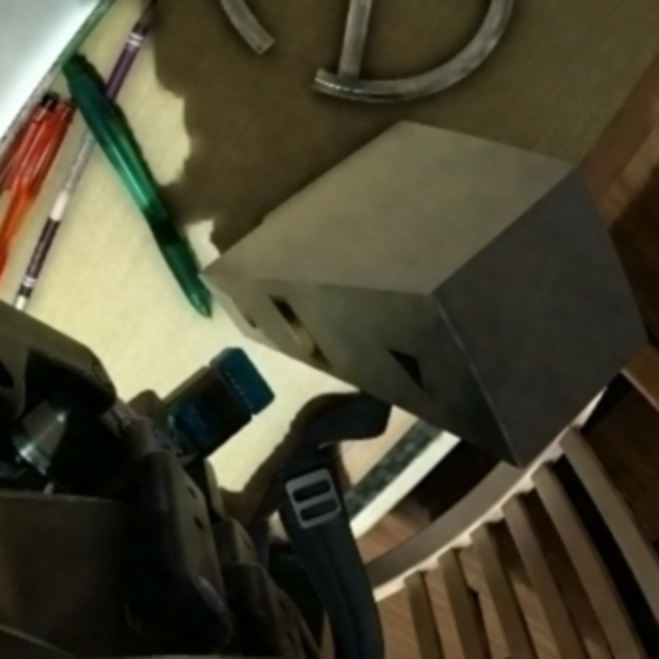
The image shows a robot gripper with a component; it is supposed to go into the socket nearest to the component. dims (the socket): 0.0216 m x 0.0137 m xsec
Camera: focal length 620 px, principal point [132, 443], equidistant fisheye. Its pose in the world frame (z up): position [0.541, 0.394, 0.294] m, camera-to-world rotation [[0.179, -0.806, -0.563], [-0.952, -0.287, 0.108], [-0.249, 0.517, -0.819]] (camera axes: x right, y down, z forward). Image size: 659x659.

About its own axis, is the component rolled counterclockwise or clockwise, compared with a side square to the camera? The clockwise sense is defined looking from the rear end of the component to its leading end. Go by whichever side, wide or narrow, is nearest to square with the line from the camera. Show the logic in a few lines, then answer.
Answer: Across its leading end, its midline runs from [234, 344] to [271, 396]
Square to the camera, that would run from [232, 345] to [274, 396]
So it's rolled about 16° clockwise
=> Clockwise

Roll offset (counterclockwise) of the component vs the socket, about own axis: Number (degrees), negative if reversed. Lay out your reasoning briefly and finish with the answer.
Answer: Across its leading end, its midline runs from [234, 344] to [271, 396]
Matched to the socket, that would run from [235, 344] to [271, 396]
So it's rolled about 1° counterclockwise
=> +1

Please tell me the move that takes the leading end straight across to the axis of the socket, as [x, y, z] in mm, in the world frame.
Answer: [0.2, 0.4, -0.3]

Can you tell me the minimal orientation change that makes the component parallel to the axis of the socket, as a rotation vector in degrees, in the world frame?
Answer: [-5, -7, 1]

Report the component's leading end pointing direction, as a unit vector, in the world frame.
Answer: [0.63, -0.55, -0.55]

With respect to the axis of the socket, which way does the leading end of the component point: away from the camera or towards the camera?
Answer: Away

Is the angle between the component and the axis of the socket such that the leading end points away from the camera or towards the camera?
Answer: Away

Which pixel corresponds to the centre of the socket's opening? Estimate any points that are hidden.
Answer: [300, 331]

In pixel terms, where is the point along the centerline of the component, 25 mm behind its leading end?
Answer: [186, 426]

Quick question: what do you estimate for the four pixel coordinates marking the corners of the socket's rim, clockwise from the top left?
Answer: [271, 299], [286, 302], [329, 364], [312, 357]

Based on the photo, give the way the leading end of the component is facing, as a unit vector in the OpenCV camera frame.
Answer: [0.77, -0.64, 0.04]

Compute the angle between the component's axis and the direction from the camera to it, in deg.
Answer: 75°

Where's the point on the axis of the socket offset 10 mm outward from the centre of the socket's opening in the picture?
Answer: [273, 352]

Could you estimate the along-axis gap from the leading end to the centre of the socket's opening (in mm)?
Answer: 17.7 mm

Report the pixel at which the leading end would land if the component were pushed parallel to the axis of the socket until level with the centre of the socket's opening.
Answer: [301, 332]
